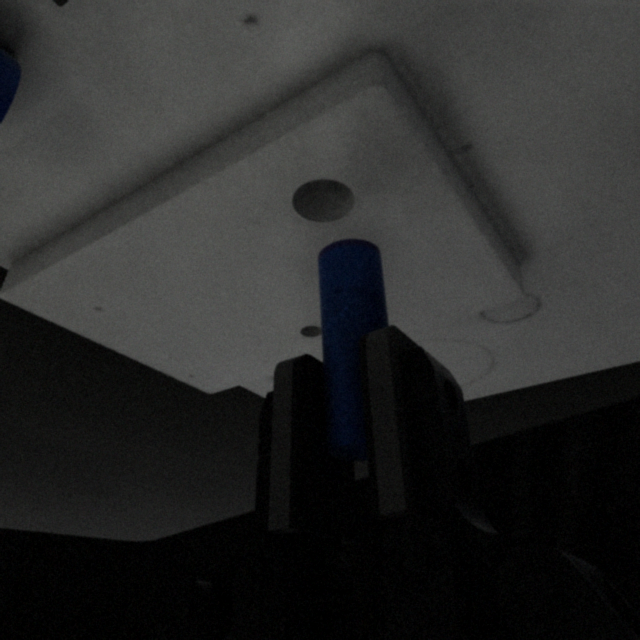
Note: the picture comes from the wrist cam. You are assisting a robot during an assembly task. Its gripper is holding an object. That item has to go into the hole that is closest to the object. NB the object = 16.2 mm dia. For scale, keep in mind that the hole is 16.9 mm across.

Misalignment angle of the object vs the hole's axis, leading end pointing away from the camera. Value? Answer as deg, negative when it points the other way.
-0.5

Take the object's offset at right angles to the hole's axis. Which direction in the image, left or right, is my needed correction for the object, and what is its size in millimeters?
Left, 6.4 mm

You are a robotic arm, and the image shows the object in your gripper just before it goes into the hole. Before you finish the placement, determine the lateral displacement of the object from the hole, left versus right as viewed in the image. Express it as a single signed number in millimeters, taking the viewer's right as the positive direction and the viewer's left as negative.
+6.4 mm

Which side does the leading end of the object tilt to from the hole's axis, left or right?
left

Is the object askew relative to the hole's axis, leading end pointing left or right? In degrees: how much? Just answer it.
left, 1.8 deg

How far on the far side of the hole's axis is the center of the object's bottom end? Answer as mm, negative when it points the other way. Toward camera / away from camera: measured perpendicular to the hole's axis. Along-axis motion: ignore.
-0.2

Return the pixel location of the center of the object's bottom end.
(349, 255)

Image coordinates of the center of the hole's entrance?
(323, 202)

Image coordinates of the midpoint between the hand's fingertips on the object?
(355, 387)

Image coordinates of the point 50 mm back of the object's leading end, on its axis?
(364, 445)

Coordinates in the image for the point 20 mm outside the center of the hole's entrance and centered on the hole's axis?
(324, 261)

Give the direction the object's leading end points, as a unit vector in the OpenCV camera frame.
[-0.04, -0.87, 0.49]

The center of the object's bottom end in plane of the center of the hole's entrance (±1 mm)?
no

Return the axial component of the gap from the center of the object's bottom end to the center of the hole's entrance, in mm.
18.3 mm

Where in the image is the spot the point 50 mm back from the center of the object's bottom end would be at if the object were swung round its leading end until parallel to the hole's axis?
(356, 444)

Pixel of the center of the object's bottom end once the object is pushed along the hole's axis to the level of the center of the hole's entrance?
(346, 200)

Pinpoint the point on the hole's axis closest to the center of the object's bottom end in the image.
(324, 256)
